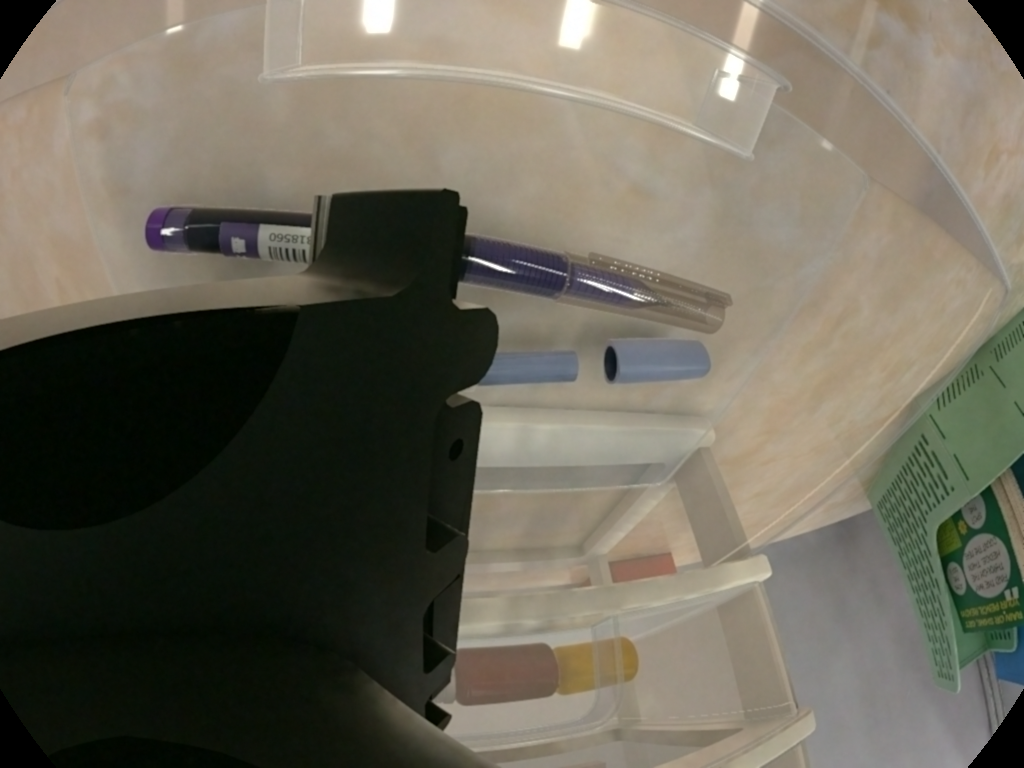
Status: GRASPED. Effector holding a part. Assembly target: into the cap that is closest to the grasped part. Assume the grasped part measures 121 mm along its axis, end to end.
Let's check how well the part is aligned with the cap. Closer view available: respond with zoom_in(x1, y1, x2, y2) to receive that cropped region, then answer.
zoom_in(470, 290, 640, 460)
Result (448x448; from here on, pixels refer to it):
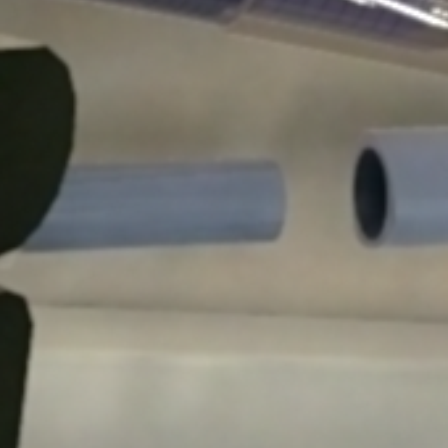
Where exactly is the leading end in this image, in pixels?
(269, 199)
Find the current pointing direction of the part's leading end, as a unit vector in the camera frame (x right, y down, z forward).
[0.97, -0.04, 0.25]
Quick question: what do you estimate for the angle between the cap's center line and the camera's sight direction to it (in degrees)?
69°
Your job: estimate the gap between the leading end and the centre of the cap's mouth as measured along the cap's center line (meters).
0.0098 m
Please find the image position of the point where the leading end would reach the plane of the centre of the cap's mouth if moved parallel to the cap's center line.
(354, 196)
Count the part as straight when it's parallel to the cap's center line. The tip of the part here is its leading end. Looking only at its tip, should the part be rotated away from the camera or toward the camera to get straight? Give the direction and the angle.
Toward the camera, 7°
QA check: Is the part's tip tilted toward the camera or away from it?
The tip is tilted 7° away from the camera.
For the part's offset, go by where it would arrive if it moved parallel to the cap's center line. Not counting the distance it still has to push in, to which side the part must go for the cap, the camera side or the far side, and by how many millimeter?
To the camera side, 4.8 mm.
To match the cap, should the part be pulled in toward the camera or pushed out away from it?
Pulled in
